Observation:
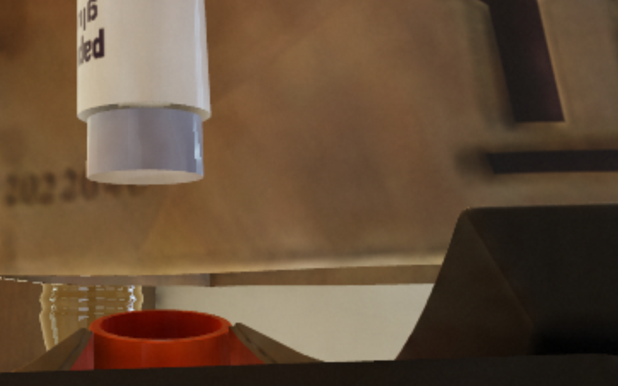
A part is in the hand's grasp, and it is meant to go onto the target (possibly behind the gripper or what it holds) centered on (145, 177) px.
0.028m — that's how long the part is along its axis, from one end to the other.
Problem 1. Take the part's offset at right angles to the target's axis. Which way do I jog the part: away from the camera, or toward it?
toward
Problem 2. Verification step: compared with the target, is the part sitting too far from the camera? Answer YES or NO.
YES
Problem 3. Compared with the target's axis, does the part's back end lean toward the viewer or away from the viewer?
away
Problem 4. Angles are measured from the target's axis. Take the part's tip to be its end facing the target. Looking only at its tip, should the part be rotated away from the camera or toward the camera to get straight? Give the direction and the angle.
Away from the camera, 10°
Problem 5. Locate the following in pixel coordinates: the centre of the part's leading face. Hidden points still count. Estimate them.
(160, 324)
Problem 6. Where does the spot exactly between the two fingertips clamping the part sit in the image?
(154, 346)
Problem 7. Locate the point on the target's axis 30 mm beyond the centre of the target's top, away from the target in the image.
(146, 352)
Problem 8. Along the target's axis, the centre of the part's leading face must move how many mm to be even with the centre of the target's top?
26 mm
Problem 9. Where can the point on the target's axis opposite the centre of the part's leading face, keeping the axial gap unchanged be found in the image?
(146, 326)
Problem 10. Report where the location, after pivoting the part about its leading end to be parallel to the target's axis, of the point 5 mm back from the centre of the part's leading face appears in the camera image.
(161, 353)
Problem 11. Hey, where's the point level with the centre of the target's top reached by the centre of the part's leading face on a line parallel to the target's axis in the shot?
(159, 184)
